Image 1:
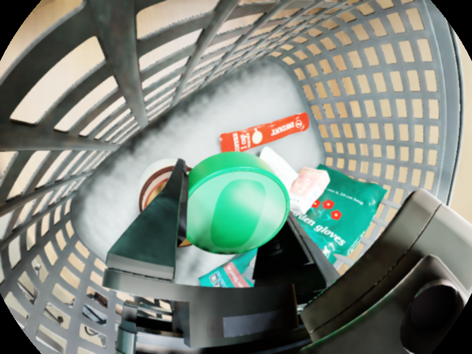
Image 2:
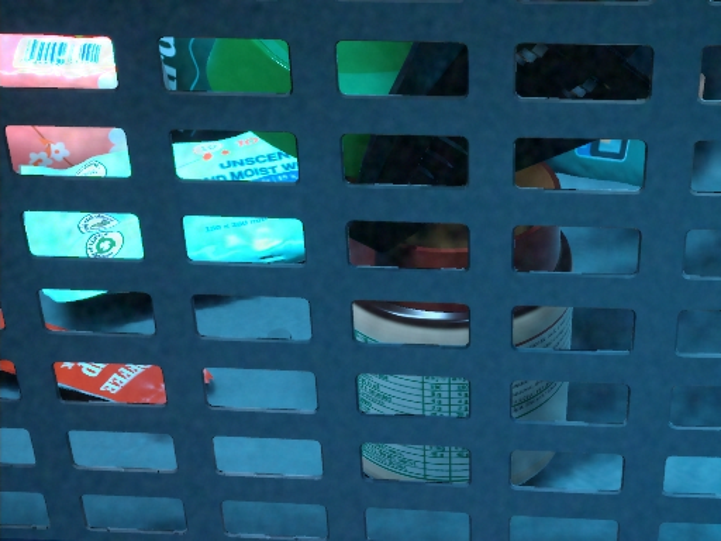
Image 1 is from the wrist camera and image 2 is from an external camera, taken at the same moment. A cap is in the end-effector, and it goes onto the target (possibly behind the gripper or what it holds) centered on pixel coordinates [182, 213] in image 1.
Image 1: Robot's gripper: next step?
Tilt the cap's tail end 17° to the right and 15° toward the top of the picture, pivoting on its leading end. Shift the cap 28.9 mm to the left and 13.8 mm toward the bottom of the picture. Then slide it straight on.
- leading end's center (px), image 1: (231, 199)
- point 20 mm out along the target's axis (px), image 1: (189, 225)
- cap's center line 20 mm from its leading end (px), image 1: (236, 219)
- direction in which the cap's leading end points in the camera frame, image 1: [-0.19, -0.47, 0.86]
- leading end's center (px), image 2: (328, 105)
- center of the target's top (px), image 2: (449, 190)
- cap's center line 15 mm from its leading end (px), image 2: (348, 57)
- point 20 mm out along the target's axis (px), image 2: (448, 124)
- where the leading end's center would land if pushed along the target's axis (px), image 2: (332, 177)
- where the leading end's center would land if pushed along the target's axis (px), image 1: (218, 190)
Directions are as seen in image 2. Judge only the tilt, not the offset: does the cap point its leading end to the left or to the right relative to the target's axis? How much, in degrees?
left, 23°
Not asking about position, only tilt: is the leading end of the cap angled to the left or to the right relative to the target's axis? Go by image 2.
left
